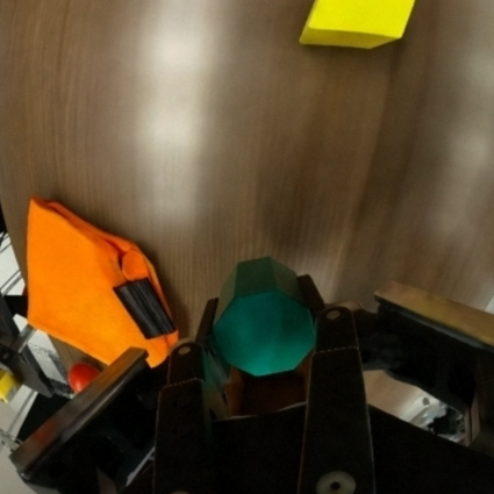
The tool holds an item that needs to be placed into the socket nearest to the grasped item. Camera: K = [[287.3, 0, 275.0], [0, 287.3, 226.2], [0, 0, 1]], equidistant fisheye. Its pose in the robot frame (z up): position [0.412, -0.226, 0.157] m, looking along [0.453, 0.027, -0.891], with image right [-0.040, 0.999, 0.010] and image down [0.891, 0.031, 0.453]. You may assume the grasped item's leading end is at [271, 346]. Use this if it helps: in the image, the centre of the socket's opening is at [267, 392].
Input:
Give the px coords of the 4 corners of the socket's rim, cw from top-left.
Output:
[235, 364], [302, 358], [307, 424], [227, 428]
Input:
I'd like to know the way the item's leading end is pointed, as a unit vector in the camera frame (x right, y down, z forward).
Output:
[0.19, 0.96, 0.22]
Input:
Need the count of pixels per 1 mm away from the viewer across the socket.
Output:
1.5
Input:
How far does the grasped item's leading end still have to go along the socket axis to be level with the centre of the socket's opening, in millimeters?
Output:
39.4 mm
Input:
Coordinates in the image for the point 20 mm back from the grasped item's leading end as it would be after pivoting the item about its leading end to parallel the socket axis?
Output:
[263, 316]
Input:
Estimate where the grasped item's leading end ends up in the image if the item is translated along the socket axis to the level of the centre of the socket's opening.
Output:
[284, 388]
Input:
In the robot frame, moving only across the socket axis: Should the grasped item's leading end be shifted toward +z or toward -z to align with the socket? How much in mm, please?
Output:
2.1 mm +z
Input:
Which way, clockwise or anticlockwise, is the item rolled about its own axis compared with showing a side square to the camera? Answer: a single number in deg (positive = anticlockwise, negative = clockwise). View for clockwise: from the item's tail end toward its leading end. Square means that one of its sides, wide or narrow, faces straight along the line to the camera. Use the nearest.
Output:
-4
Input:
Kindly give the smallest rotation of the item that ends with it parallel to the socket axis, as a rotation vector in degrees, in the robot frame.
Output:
[-3, 14, -1]
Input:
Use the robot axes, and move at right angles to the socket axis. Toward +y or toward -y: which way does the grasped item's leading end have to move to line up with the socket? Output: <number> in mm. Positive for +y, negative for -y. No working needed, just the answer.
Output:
-9.2
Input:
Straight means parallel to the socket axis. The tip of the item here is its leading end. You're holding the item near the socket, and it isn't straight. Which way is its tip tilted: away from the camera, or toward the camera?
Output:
toward
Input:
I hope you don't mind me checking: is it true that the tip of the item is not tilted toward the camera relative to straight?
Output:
No
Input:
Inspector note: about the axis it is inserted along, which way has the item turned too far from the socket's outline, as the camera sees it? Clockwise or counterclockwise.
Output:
counterclockwise
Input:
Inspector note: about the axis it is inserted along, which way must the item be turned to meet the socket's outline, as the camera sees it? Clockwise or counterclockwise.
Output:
clockwise
